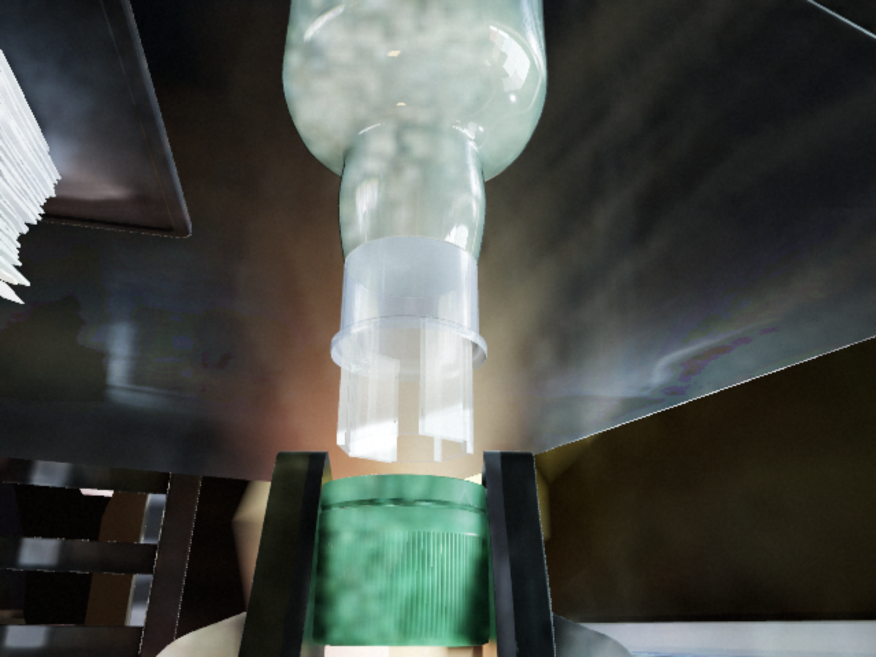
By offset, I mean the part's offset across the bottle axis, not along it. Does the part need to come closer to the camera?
Yes.
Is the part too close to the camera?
No.
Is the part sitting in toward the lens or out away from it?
out
